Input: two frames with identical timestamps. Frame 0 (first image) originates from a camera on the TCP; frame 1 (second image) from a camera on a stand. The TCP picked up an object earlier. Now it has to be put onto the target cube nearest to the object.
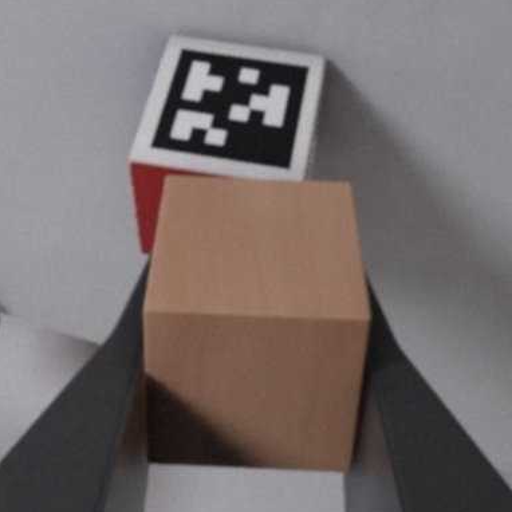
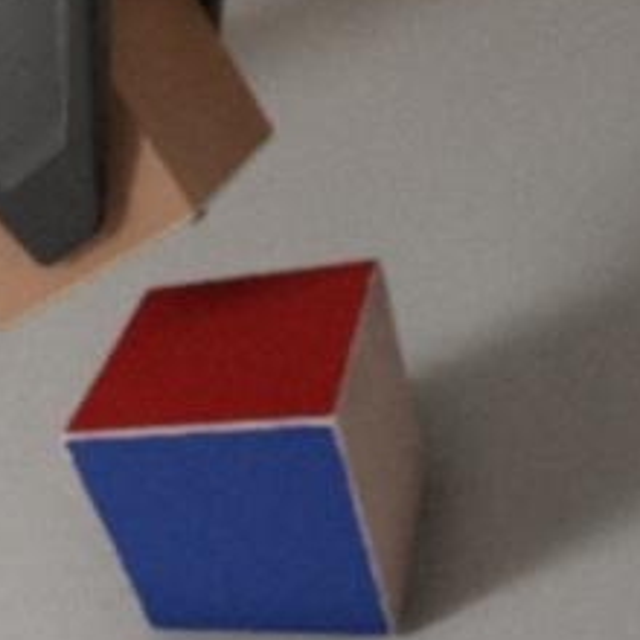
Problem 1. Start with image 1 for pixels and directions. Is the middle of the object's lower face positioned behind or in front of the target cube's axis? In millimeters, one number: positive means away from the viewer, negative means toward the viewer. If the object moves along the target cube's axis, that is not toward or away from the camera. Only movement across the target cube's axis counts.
-14

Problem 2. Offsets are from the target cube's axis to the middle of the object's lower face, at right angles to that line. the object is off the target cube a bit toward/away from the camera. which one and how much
toward, 14 mm

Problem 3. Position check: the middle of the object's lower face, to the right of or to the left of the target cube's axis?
Right

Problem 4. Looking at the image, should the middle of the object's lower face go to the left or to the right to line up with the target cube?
Left

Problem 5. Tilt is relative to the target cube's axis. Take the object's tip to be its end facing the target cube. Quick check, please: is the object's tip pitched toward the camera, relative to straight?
No

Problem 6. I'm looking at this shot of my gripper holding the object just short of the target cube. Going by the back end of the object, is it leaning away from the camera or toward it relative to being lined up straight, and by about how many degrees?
Toward the camera, 21°
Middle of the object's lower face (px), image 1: (255, 251)
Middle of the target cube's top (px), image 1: (214, 223)
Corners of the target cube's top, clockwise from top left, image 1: (125, 159), (303, 187), (293, 281), (138, 255)
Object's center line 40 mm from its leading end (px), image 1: (253, 388)
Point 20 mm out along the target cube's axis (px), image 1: (196, 296)
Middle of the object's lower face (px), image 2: (146, 234)
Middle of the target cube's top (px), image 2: (225, 342)
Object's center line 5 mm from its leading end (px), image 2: (127, 206)
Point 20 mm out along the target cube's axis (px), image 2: (185, 221)
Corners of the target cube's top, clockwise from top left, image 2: (144, 286), (382, 254), (337, 419), (55, 437)
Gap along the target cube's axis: 13 mm
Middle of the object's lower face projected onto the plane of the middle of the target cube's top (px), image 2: (172, 307)
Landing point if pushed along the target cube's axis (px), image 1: (265, 201)

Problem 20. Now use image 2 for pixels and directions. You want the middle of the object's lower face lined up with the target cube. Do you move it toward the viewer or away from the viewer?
Toward

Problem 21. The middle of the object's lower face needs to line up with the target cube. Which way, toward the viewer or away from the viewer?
Toward

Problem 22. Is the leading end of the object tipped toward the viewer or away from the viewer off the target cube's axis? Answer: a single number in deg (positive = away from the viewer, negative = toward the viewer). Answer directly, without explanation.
-17

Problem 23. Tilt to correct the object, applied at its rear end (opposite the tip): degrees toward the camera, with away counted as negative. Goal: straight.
17°
